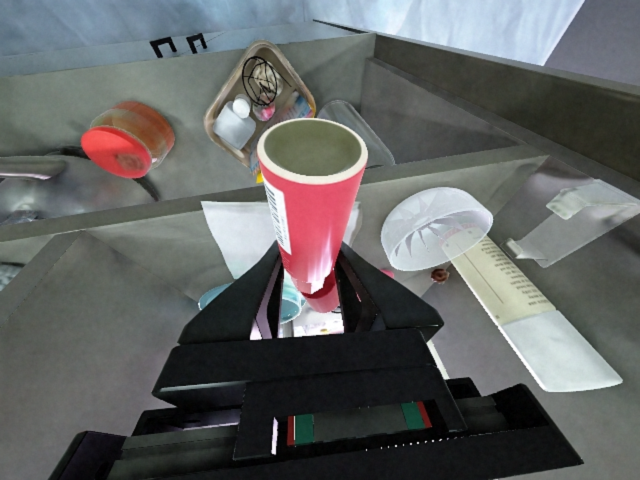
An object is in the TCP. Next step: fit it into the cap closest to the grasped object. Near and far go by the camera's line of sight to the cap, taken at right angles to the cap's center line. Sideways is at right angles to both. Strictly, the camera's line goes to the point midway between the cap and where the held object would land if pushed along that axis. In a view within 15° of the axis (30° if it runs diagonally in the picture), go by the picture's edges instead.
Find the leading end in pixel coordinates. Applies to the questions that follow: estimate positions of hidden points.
(308, 277)
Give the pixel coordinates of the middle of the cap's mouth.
(316, 279)
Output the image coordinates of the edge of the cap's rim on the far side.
(309, 265)
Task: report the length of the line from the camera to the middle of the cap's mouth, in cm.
16.3 cm
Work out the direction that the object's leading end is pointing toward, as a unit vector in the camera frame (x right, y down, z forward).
[-0.06, 0.54, 0.84]
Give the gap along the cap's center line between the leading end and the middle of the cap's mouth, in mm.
5 mm
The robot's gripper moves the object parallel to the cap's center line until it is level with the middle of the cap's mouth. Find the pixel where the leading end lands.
(310, 280)
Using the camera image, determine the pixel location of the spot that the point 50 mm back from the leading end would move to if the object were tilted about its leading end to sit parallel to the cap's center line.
(288, 239)
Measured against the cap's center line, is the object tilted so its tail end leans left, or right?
Right
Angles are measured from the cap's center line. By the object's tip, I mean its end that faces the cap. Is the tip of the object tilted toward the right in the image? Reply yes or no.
no
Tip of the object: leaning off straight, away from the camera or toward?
Away
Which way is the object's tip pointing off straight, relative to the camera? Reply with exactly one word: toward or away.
away
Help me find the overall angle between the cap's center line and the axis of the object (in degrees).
17°
